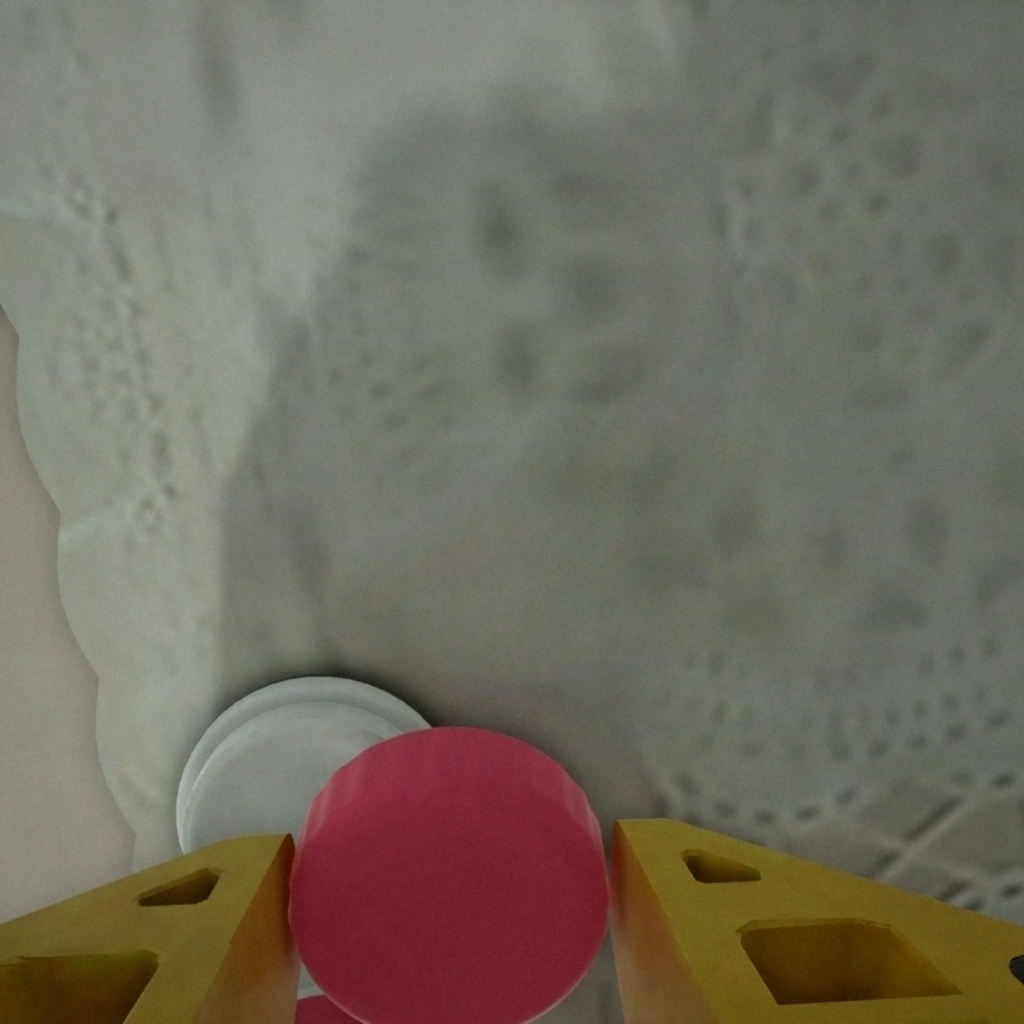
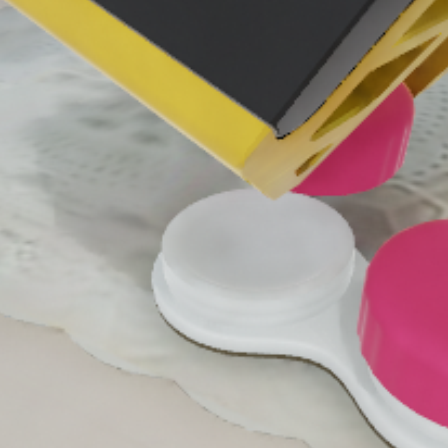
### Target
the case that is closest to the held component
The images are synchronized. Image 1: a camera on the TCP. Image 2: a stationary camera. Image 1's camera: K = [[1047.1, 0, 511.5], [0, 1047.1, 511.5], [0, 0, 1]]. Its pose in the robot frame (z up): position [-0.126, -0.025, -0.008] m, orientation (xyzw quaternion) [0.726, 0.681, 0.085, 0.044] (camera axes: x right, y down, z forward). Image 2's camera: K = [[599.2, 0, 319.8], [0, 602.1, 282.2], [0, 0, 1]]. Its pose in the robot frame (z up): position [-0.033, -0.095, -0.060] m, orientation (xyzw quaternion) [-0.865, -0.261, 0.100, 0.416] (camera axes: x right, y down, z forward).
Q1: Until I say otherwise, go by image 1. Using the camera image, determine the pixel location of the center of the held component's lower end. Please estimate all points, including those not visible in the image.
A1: (450, 859)
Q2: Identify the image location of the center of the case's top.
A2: (312, 842)
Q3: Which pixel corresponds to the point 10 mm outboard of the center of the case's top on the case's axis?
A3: (299, 895)
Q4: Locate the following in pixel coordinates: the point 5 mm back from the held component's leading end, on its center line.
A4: (450, 894)
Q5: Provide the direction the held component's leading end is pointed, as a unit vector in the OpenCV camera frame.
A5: [-0.05, -0.30, 0.95]
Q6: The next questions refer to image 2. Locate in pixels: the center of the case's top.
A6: (259, 235)
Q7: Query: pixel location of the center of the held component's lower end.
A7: (307, 137)
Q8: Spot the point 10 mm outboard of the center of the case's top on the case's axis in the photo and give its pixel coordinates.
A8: (257, 170)
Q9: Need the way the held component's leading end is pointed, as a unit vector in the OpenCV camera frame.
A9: [-0.14, 0.71, 0.69]
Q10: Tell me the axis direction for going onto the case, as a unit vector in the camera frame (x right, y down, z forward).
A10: [-0.04, 0.77, 0.63]
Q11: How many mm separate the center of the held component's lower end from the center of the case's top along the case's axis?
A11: 8.6 mm
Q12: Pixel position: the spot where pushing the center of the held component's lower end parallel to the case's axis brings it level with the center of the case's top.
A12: (306, 189)
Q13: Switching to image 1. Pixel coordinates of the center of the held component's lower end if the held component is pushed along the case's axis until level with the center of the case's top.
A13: (450, 816)
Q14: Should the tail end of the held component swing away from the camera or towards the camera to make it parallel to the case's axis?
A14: Towards
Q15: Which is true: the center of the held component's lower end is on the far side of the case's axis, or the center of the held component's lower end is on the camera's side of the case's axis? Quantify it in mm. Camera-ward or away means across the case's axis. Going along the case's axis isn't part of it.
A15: Camera's side, 4.2 mm
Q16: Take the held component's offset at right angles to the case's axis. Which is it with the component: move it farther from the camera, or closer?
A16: Move it farther from the camera, 4.2 mm.
